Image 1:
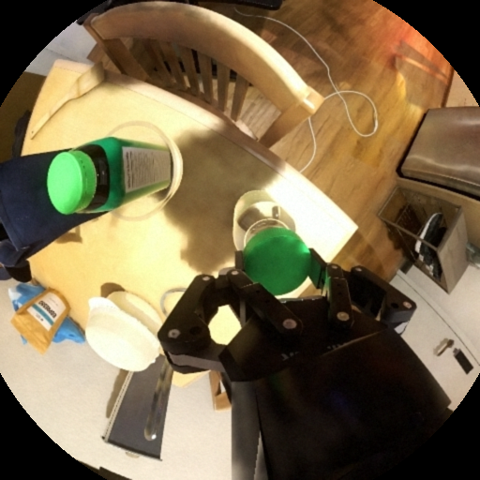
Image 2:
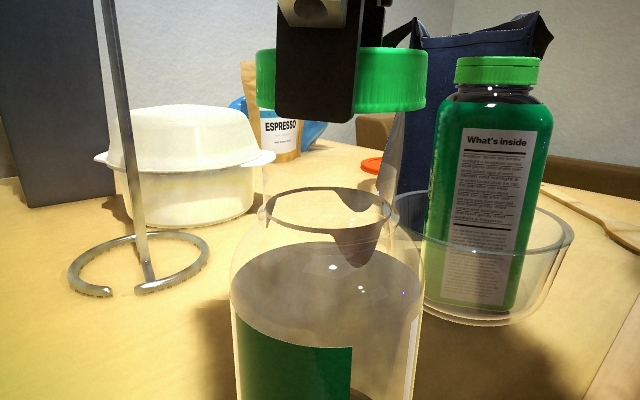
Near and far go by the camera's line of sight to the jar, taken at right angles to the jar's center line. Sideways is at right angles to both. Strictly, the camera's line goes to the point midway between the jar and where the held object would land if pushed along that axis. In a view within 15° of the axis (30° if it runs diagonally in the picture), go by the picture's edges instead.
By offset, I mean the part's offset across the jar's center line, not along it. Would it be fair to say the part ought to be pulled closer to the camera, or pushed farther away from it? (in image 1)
pushed

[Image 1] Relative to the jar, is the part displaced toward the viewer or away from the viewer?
Toward the viewer

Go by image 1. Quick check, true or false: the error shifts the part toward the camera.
True
